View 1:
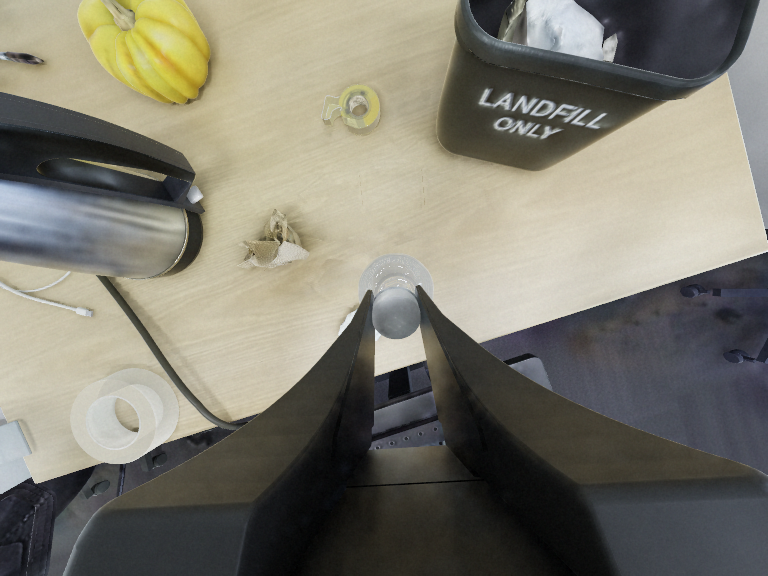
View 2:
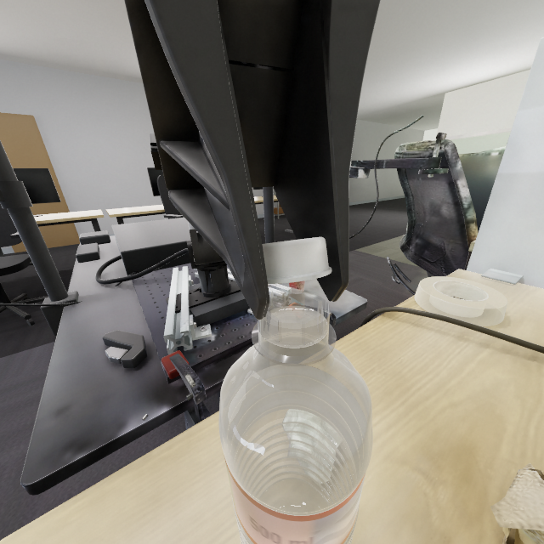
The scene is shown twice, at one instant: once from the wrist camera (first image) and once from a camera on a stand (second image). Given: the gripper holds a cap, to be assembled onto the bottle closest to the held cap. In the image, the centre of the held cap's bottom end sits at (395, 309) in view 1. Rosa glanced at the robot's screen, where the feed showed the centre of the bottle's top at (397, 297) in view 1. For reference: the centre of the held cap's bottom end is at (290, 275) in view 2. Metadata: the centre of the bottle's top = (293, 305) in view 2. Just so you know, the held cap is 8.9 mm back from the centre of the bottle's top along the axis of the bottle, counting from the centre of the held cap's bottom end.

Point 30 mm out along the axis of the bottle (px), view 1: (399, 304)
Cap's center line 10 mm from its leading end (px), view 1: (396, 317)
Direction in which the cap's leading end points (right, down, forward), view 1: [0.01, -0.34, 0.94]
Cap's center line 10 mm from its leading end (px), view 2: (287, 247)
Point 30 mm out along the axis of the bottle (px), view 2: (292, 218)
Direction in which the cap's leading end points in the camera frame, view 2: [0.12, 0.98, 0.12]
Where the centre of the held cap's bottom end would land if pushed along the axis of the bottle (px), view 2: (290, 297)
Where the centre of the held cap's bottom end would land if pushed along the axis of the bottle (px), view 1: (395, 306)
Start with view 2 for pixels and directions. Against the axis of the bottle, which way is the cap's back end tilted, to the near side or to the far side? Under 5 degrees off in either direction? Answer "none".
Far side
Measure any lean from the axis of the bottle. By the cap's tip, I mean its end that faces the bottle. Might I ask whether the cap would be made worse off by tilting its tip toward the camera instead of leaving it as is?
Yes
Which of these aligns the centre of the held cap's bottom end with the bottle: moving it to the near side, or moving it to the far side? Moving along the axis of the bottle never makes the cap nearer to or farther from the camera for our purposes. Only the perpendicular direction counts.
Near side
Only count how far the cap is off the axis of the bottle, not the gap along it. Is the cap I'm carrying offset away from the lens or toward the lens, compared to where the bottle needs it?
It's offset away from the lens.
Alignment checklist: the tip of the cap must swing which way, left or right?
left
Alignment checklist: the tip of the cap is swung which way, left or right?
right
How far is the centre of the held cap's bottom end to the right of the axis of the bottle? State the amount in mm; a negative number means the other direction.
-0.8
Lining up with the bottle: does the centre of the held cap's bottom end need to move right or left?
Right
